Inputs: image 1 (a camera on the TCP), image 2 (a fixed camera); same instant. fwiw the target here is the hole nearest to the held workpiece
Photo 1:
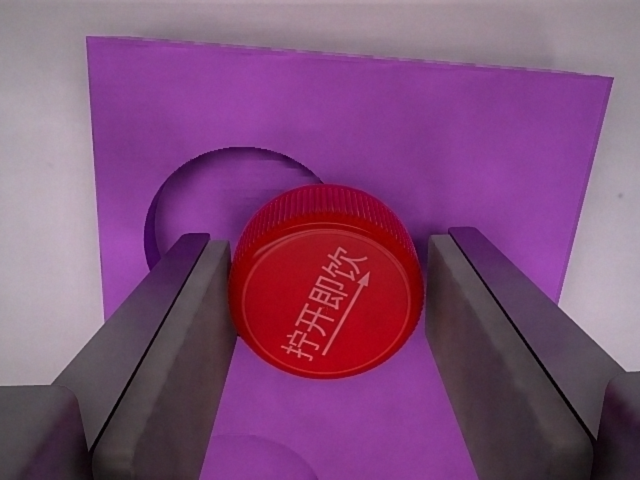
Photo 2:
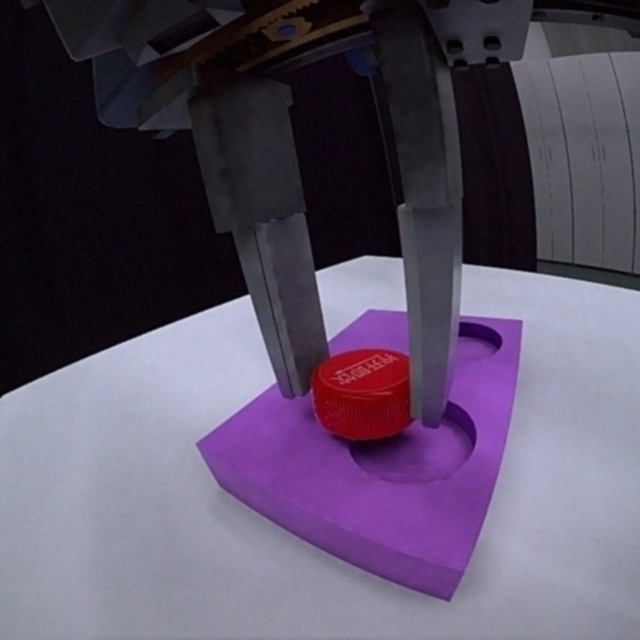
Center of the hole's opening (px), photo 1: [246, 247]
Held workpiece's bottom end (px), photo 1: [324, 266]
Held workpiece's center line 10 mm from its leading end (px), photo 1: [325, 298]
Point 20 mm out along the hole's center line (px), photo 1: [232, 298]
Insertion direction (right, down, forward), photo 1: [-0.03, -0.34, 0.94]
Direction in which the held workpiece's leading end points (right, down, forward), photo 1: [-0.01, -0.44, 0.90]
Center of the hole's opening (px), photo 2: [412, 433]
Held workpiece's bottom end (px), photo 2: [367, 407]
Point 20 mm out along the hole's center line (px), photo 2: [409, 371]
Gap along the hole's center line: 5 mm
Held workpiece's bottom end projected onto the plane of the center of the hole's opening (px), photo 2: [369, 421]
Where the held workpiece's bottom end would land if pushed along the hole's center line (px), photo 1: [323, 255]

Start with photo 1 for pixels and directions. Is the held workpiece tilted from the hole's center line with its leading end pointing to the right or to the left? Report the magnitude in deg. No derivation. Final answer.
0 degrees

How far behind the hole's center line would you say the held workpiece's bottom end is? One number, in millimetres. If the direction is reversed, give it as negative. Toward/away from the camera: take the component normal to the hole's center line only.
0

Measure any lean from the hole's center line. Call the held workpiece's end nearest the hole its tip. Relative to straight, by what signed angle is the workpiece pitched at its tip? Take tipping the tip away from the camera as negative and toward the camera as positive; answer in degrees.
+6°

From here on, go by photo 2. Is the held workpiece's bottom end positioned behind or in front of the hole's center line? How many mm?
7 mm behind

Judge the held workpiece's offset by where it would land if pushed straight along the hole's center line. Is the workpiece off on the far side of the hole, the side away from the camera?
Yes
